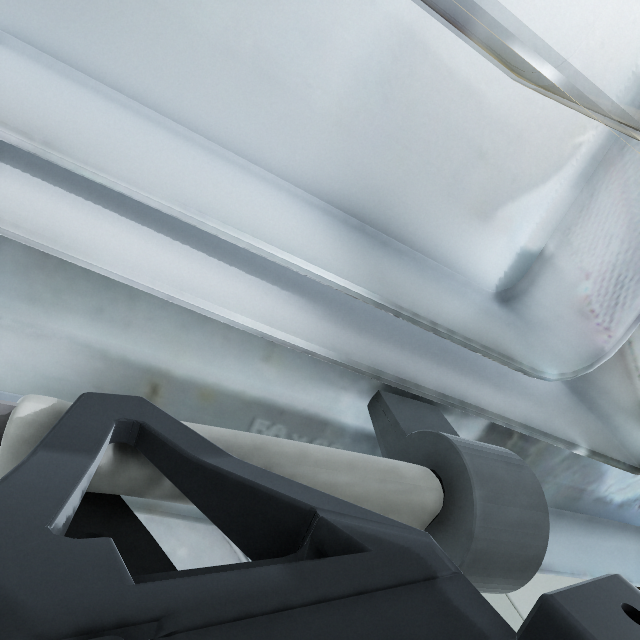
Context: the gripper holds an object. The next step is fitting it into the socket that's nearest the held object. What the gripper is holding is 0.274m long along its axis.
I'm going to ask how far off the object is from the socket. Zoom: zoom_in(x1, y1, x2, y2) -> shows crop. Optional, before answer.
zoom_in(300, 340, 540, 580)
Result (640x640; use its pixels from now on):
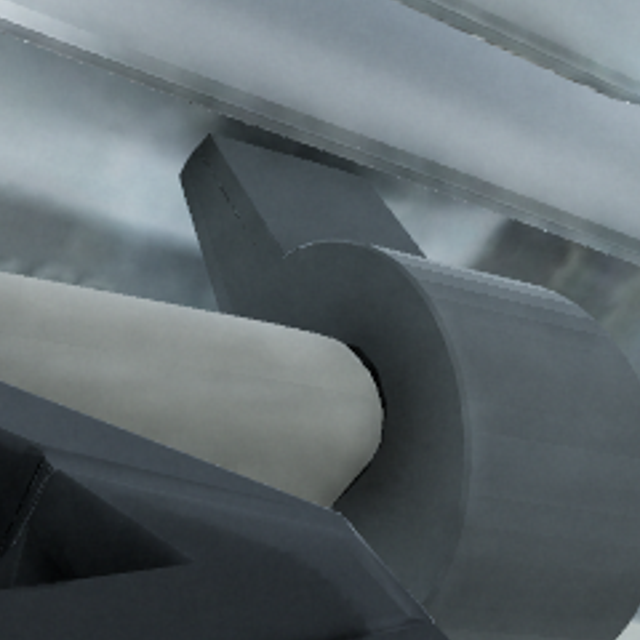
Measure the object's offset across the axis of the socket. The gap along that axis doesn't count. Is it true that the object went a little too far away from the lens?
No
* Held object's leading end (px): (342,442)
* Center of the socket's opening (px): (315,437)
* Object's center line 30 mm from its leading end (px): (133,408)
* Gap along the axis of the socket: 2.0 mm
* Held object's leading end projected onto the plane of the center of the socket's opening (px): (355,444)
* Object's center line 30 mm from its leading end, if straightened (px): (135,410)
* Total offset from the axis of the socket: 7.3 mm
